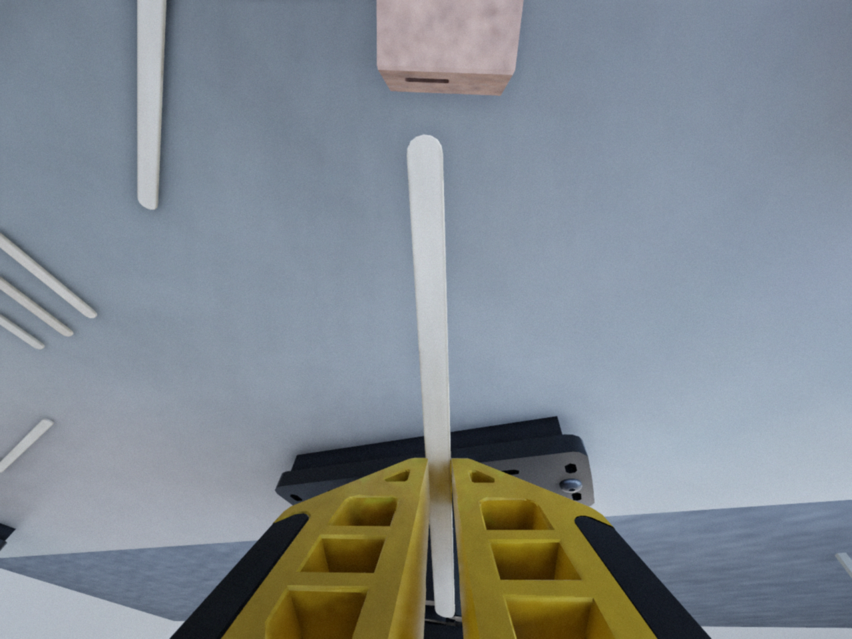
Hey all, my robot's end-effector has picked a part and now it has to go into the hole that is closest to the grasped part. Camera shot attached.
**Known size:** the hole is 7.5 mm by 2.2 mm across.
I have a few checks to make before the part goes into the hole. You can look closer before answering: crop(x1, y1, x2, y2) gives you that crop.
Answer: crop(260, 0, 570, 310)
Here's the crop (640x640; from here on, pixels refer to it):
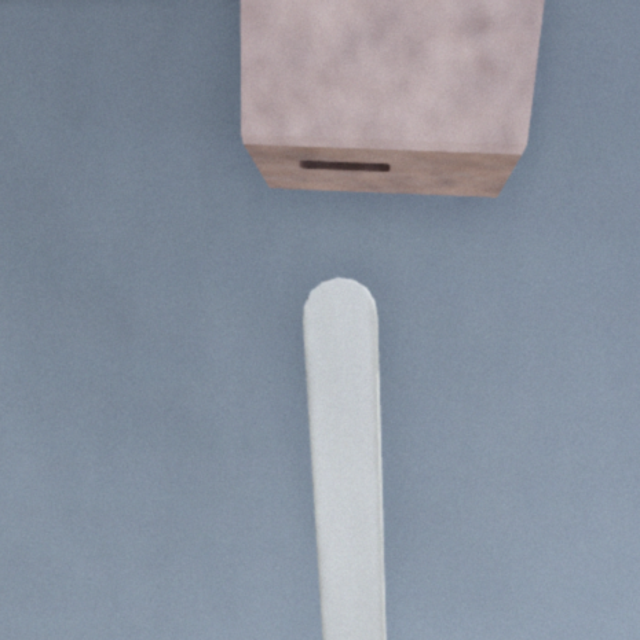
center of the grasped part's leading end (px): (338, 278)
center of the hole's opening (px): (344, 166)
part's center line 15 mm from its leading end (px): (346, 460)
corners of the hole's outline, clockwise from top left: (296, 160), (390, 163), (390, 171), (300, 168)
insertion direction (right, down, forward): [0.05, -0.93, -0.37]
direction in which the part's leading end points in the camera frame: [-0.05, -0.93, -0.37]
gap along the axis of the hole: 8 mm
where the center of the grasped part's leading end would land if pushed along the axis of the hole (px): (342, 164)
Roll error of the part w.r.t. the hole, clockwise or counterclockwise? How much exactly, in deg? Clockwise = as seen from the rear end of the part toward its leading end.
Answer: counterclockwise, 9°
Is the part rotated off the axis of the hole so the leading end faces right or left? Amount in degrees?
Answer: left, 5°
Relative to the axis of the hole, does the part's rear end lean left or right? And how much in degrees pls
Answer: right, 5°
